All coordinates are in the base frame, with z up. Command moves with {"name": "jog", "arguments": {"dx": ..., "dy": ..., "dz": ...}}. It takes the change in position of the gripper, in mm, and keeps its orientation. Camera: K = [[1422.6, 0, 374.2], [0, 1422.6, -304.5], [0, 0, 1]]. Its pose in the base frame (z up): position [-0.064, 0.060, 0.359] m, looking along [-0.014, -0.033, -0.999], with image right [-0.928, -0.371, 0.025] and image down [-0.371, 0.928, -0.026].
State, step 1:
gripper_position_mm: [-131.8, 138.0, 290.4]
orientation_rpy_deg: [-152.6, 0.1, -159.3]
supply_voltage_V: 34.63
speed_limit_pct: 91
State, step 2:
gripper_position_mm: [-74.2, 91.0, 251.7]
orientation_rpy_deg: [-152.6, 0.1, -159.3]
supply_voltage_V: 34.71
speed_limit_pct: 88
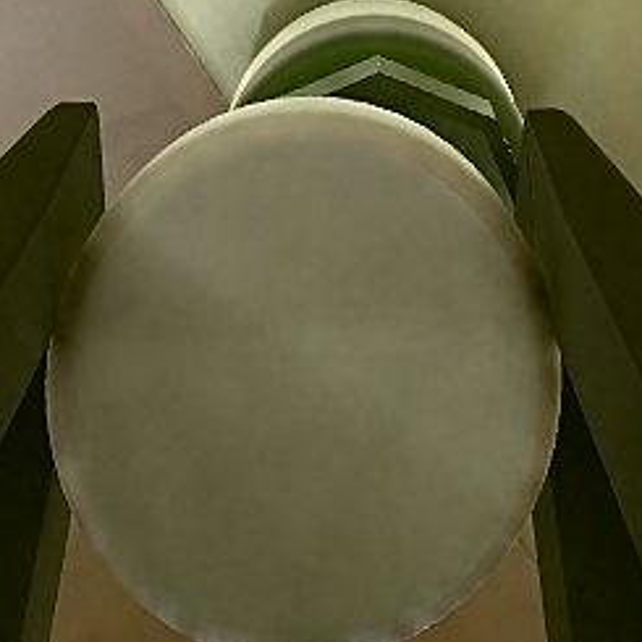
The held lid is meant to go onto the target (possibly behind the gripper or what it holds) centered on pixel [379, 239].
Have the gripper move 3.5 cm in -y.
{"name": "jog", "arguments": {"dx": 0.0, "dy": -35.0, "dz": 0.0}}
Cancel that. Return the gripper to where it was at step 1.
{"name": "jog", "arguments": {"dx": -57.6, "dy": 47.0, "dz": 38.7}}
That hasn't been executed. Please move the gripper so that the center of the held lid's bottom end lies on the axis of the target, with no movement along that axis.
{"name": "jog", "arguments": {"dx": -5.2, "dy": -1.7, "dz": 0.0}}
